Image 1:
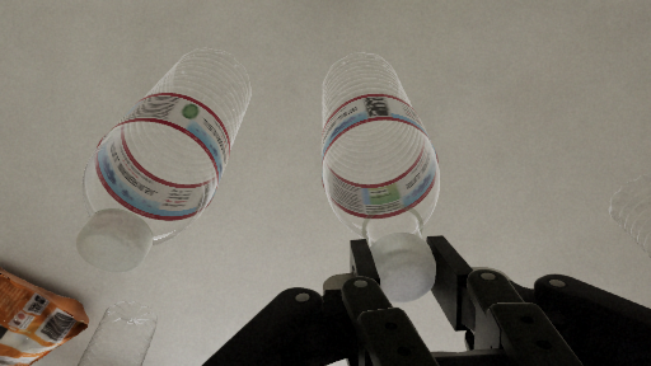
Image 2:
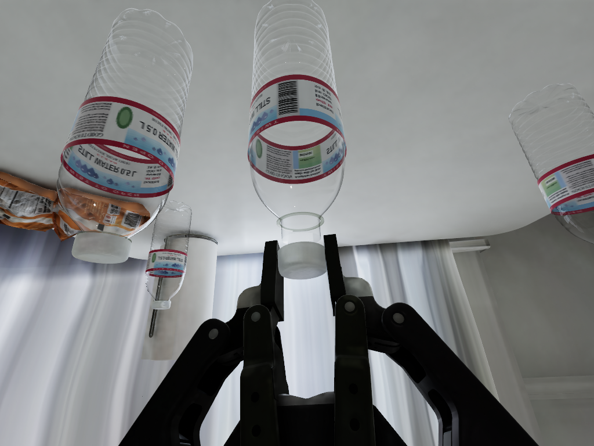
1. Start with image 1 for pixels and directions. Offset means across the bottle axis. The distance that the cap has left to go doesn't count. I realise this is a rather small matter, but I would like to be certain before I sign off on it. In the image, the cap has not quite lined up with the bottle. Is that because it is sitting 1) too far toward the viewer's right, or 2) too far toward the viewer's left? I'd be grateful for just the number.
2
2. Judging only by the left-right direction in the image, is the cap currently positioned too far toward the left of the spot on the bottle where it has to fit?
Yes
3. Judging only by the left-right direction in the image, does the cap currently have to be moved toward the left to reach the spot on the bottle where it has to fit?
No
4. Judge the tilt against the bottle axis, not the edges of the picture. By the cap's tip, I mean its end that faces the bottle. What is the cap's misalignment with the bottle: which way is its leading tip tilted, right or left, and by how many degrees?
Left, 3.3 degrees
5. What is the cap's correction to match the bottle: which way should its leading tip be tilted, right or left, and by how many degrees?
Right, 3.3 degrees
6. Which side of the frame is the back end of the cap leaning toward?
Right
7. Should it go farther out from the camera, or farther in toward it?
Farther in toward the camera, 2 mm.
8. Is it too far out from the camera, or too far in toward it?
Too far out from the camera, 2 mm.
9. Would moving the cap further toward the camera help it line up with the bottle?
Yes
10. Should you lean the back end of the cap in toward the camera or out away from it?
away
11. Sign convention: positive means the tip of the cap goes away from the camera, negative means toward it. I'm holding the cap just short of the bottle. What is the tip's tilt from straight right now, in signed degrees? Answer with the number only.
7.7
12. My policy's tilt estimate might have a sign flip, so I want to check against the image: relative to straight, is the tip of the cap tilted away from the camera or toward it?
The tip is tilted away from the camera.
